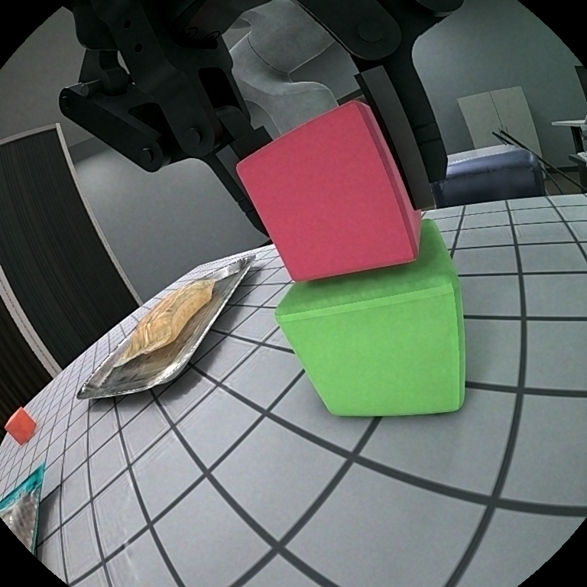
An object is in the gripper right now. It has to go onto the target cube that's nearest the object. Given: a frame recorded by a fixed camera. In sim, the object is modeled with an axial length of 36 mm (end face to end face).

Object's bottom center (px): (365, 245)
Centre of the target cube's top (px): (364, 254)
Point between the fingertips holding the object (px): (349, 196)
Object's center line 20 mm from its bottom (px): (340, 183)
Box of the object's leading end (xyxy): [291, 214, 422, 285]
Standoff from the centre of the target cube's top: 2.9 mm
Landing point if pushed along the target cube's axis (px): (368, 253)
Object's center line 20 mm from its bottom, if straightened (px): (340, 182)

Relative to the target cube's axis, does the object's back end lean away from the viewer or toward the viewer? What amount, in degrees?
1° toward

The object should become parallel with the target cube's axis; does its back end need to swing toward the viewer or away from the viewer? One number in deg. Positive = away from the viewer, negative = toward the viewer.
1

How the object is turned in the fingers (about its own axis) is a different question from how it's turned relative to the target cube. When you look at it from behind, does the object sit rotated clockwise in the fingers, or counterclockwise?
clockwise

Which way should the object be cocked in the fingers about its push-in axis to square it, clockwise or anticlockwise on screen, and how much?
anticlockwise, 7°

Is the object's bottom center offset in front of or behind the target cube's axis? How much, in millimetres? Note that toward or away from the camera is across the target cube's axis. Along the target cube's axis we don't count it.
0.6 mm in front

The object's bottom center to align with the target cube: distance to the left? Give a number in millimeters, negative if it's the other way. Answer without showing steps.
1.0

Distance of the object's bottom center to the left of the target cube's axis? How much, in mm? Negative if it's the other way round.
-1.0

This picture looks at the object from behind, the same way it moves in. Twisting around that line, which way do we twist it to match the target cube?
Counterclockwise.

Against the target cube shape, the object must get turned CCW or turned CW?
CCW

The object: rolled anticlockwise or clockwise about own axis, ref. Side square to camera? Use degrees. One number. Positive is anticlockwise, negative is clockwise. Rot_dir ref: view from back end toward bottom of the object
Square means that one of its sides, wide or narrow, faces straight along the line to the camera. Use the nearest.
-21
